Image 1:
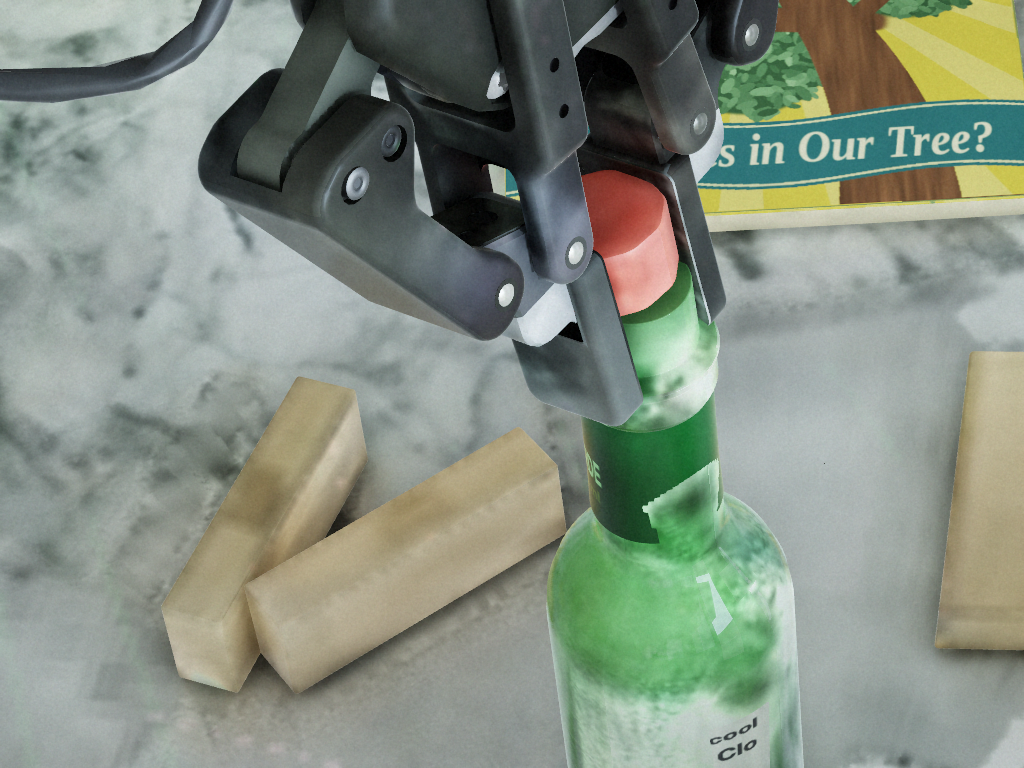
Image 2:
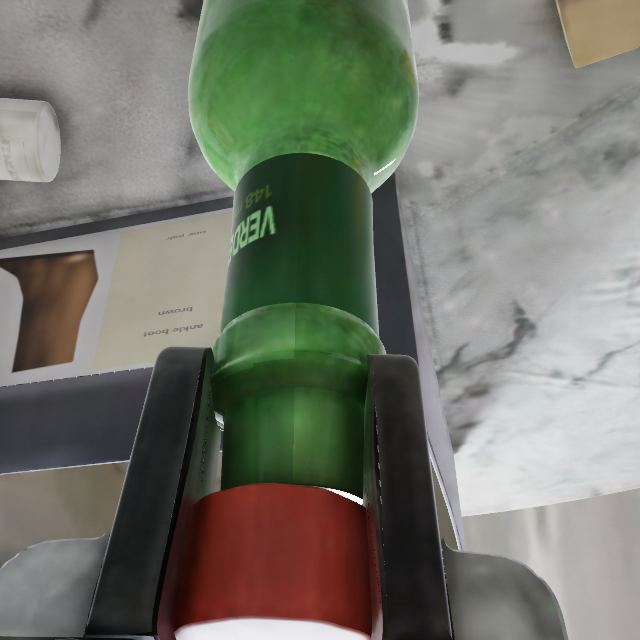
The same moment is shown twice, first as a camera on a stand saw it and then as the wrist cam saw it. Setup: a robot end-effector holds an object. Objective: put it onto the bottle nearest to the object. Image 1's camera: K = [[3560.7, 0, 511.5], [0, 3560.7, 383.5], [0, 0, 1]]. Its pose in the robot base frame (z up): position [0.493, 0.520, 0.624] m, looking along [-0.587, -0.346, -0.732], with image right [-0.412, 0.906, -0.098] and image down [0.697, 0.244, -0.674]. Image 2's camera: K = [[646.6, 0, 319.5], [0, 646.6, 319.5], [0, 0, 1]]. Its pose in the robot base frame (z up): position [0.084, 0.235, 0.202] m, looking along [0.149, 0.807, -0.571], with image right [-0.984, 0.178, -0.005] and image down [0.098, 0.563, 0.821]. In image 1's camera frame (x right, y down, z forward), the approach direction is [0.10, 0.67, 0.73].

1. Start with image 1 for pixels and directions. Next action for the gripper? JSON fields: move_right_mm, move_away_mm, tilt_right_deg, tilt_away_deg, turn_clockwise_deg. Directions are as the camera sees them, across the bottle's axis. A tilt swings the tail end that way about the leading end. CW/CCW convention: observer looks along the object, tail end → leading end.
{"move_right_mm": 3.6, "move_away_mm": -0.5, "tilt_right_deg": 5, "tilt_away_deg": -3, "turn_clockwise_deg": 0}
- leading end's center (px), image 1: (612, 273)
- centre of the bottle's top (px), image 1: (634, 282)
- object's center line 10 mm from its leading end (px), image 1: (603, 232)
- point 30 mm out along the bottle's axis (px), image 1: (621, 160)
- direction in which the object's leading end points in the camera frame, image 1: [0.18, 0.70, 0.69]
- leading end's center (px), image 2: (280, 523)
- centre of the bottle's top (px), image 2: (296, 512)
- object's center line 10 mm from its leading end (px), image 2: (276, 606)
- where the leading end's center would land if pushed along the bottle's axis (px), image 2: (281, 504)
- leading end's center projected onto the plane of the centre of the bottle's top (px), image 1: (613, 283)
